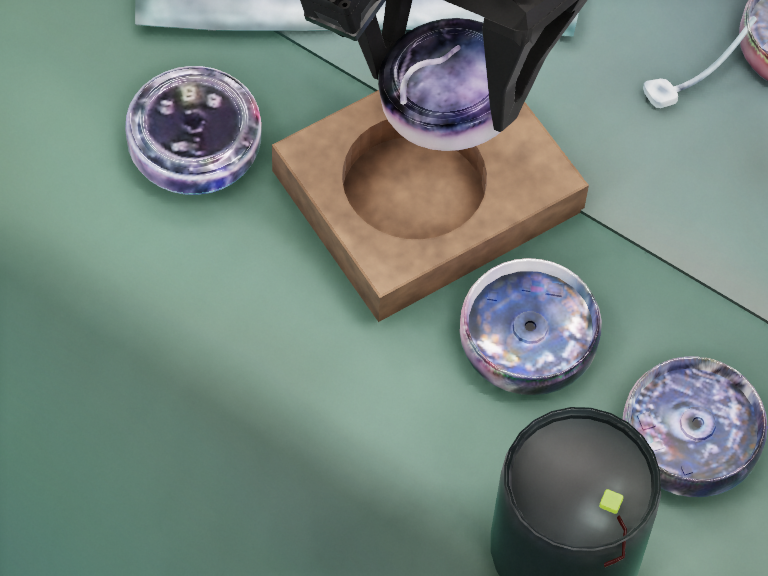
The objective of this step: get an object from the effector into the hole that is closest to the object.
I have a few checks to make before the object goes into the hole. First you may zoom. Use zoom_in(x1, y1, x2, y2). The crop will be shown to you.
zoom_in(220, 0, 600, 380)
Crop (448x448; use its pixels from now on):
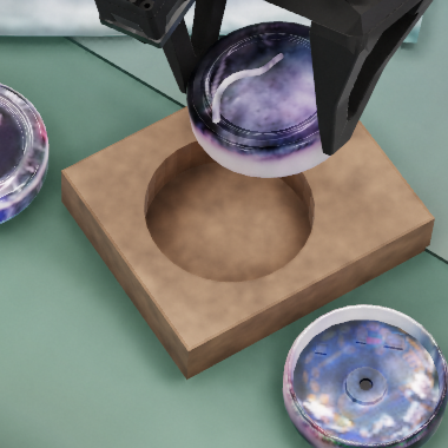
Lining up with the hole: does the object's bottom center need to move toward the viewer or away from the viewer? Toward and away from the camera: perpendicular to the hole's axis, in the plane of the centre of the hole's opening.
toward
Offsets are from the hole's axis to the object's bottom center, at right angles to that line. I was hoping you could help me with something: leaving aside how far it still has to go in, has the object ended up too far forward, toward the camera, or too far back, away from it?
back
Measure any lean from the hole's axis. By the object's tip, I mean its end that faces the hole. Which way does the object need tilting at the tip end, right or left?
Left
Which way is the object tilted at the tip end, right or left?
Right
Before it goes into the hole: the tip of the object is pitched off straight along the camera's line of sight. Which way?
Toward the lens
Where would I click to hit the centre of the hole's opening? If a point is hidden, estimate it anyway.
(229, 207)
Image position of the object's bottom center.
(275, 112)
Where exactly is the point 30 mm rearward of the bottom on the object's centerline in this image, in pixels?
(266, 62)
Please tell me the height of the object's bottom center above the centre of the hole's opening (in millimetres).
56 mm
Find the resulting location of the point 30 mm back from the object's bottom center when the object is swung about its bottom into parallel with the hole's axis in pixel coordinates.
(279, 68)
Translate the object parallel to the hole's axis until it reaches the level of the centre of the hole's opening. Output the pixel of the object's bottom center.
(267, 189)
